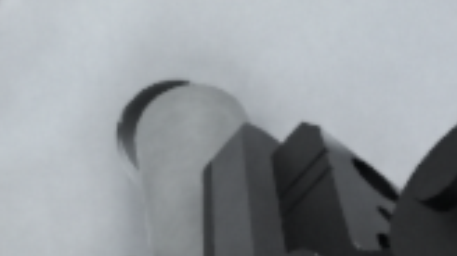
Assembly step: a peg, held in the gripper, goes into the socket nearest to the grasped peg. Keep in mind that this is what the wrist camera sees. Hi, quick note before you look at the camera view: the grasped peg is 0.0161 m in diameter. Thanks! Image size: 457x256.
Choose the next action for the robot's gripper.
Tilt the peg's rear end 7.1° to the left and 18.0° toward the top of the picture, pivoting on its leading end. Shift the peg 0.003 m to the left and 0.002 m toward the bottom of the picture. Then slide it straight in.
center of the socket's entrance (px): (175, 139)
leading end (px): (192, 134)
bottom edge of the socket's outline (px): (175, 197)
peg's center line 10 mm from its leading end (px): (201, 171)
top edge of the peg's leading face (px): (195, 82)
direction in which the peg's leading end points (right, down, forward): [-0.11, -0.55, 0.83]

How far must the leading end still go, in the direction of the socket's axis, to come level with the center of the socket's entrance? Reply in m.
Unclear when looking along the axis: roughly 0.000 to 0.017 m. A look from the side would help.
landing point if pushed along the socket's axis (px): (193, 125)
